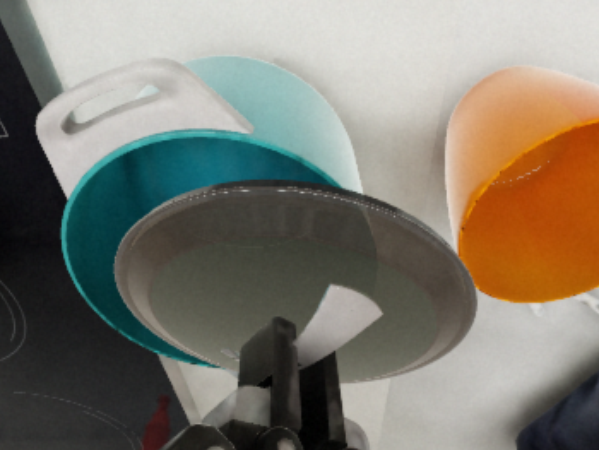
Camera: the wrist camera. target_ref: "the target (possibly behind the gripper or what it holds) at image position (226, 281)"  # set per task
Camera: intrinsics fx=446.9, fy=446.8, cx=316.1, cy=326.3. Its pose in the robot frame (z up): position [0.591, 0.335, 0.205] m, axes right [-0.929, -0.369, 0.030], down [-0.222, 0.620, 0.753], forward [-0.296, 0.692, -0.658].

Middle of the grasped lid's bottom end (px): (296,306)
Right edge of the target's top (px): (374,294)
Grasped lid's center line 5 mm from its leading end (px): (295,319)
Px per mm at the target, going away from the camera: 1.9
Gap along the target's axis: 21 mm
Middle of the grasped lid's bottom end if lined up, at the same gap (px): (220,322)
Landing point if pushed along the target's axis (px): (296,265)

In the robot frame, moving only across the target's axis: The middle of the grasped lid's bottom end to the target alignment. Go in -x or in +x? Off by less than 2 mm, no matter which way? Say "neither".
+x

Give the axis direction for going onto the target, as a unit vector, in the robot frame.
[0.00, 0.00, -1.00]

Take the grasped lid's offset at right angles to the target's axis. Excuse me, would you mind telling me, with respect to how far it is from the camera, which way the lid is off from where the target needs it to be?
Too near the camera

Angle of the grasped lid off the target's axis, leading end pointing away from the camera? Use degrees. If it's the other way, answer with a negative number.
-13

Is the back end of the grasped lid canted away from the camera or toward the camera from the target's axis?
Away
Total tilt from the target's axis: 14°
